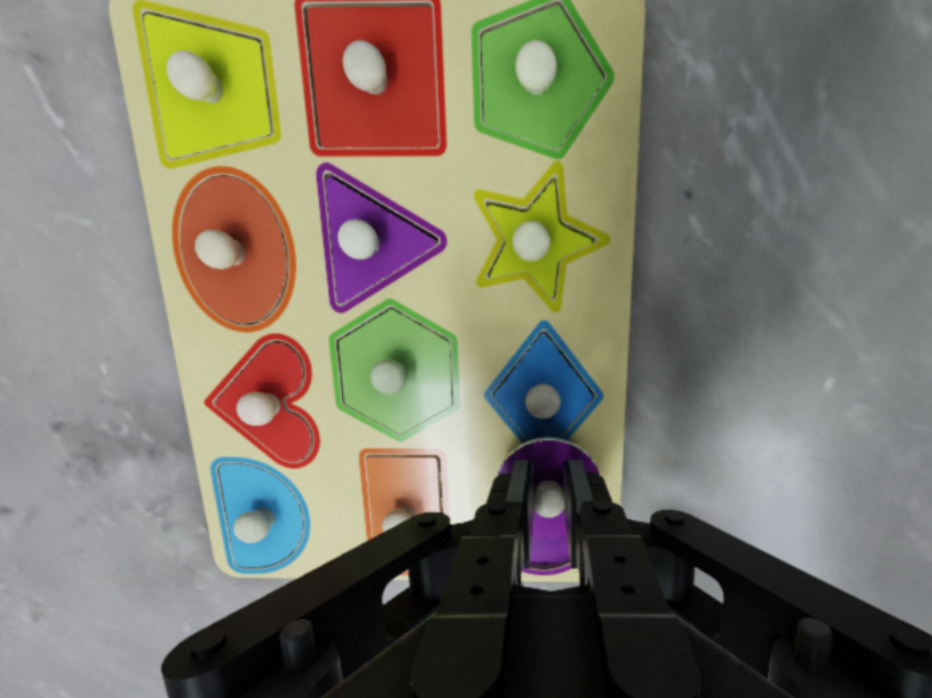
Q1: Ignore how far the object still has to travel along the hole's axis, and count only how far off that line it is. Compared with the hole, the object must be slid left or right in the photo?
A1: Left

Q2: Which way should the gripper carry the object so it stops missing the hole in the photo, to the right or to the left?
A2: It should carry it to the left.

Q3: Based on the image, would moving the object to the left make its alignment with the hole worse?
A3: No

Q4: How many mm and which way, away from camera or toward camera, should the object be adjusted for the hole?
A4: 21.0 mm away from the camera.
